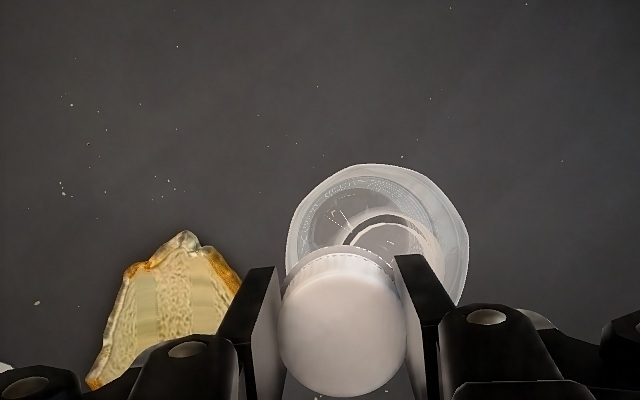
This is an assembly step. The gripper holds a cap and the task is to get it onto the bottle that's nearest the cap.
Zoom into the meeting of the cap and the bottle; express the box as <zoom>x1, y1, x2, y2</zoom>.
<zoom>170, 50, 520, 400</zoom>
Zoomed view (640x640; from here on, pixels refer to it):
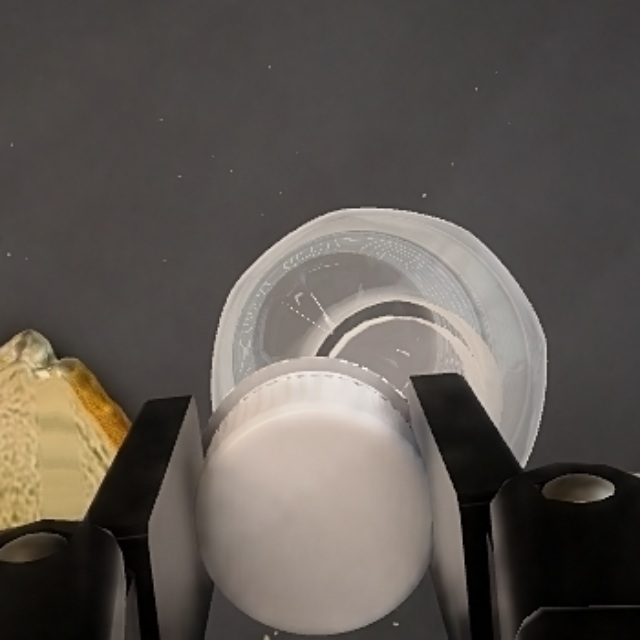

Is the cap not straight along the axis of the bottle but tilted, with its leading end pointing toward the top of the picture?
yes

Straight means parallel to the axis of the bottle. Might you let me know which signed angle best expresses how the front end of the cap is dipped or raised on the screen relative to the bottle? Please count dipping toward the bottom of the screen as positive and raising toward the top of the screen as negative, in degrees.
-10.6°

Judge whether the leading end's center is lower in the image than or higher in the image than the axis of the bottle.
lower

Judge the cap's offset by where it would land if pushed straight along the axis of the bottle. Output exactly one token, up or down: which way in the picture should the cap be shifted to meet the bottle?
up

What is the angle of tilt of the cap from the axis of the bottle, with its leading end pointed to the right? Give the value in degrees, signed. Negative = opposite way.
0.4
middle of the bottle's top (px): [403, 397]
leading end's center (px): [314, 468]
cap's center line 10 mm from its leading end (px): [315, 500]
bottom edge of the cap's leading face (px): [314, 578]
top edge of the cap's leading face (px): [314, 355]
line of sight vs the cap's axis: 19.8°
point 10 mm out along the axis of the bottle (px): [411, 405]
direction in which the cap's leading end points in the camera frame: [0.03, -0.16, 0.99]

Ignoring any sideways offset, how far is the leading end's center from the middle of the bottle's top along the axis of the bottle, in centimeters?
Can't tell exactly from nearly end-on: probably 1 to 2.5 cm. A look from the side would help.
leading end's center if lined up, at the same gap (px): [421, 413]
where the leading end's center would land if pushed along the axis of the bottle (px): [311, 445]
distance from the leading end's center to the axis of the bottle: 1.4 cm
